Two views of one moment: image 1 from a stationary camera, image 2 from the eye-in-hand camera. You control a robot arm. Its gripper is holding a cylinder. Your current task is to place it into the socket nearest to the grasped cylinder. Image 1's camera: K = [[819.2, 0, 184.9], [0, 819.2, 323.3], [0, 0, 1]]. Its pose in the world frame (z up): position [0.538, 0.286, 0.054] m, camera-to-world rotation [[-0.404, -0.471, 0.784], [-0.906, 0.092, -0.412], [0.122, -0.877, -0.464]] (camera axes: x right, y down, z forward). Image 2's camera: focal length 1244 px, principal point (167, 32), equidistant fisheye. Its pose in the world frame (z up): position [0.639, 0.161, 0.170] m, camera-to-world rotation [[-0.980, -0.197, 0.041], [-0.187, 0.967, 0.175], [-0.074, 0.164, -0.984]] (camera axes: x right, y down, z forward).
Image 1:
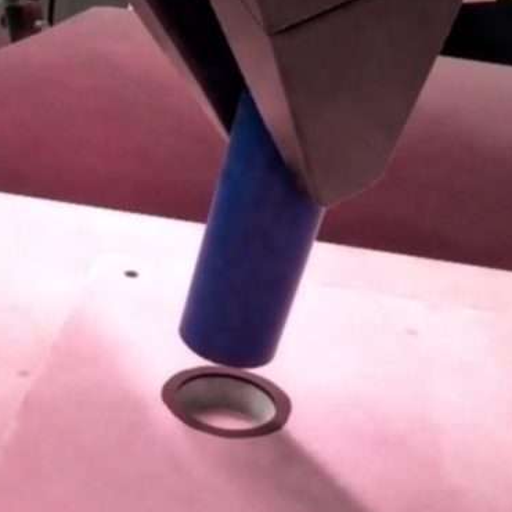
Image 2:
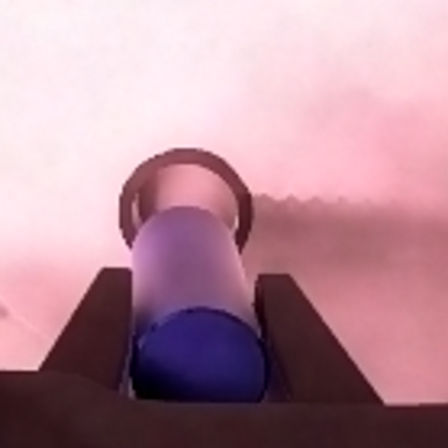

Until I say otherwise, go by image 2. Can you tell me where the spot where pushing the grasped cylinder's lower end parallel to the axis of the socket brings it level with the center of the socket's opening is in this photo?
(188, 230)
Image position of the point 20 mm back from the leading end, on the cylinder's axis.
(189, 295)
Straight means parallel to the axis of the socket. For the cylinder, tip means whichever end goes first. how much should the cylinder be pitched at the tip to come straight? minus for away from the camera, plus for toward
+5°
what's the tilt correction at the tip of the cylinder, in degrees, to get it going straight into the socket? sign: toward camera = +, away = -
+5°
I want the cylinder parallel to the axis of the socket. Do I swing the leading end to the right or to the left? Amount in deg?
Right, 5°
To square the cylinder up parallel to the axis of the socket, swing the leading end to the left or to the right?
Right
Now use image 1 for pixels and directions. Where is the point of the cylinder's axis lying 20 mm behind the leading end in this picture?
(261, 229)
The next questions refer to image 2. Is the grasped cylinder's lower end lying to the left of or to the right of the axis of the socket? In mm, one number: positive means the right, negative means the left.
+1.0
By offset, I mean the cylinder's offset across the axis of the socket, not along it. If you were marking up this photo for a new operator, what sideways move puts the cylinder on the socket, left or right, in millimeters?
Left, 1.0 mm
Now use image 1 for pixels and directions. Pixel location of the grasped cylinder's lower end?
(226, 341)
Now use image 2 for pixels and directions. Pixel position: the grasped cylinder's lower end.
(184, 255)
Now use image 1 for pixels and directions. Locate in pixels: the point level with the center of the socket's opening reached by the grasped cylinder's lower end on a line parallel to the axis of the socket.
(215, 404)
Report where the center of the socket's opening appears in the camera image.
(226, 399)
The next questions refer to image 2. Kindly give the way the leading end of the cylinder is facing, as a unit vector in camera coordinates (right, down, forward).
[-0.02, -0.09, 1.00]
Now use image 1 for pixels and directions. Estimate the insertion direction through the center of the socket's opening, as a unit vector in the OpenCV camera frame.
[-0.12, 0.88, 0.46]
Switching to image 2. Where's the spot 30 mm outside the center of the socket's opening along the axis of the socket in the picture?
(172, 281)
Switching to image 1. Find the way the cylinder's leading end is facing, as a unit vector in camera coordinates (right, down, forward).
[-0.23, 0.84, 0.49]
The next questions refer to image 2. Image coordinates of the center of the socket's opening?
(185, 215)
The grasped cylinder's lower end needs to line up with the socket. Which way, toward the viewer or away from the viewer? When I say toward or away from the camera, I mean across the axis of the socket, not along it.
Toward
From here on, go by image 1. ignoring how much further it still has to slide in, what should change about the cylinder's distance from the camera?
make it farther
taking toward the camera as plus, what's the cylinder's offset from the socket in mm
+2.2 mm
